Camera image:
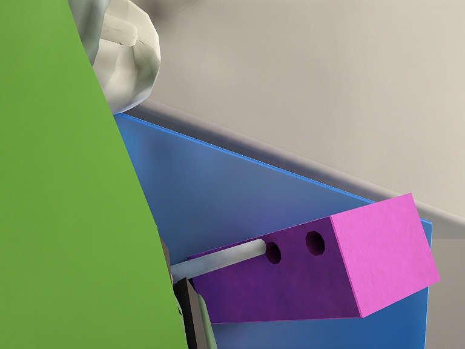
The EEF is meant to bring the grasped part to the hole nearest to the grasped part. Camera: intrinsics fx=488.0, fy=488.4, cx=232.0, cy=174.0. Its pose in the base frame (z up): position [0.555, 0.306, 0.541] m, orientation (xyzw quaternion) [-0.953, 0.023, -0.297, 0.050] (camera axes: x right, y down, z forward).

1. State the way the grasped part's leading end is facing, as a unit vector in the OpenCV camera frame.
[0.82, -0.16, 0.56]
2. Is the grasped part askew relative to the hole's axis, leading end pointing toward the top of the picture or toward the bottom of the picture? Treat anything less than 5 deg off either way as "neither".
neither
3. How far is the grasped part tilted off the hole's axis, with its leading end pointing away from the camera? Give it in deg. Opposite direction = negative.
-1.4
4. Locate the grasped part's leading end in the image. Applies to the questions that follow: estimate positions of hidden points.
(262, 245)
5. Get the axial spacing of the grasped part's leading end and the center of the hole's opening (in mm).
1.2
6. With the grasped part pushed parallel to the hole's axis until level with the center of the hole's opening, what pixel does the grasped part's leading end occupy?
(265, 245)
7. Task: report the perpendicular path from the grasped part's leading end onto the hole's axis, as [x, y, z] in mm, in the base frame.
[0.4, -2.9, 3.8]
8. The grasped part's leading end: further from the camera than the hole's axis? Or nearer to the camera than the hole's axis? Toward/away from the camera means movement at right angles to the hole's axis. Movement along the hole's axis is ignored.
further
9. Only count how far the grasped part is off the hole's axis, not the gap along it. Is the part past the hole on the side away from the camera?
Yes
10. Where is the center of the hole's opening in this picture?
(273, 253)
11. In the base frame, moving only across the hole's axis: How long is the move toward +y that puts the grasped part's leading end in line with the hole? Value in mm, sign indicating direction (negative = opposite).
-2.9
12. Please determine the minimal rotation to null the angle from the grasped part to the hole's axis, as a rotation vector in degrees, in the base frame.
[0, 1, -1]
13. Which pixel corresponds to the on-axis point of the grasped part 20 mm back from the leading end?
(218, 259)
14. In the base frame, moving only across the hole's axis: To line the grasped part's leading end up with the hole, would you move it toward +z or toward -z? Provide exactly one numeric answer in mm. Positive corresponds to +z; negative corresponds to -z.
3.8
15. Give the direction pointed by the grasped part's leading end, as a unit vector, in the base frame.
[0.99, 0.15, 0.02]
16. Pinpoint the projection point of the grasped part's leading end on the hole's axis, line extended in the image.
(270, 253)
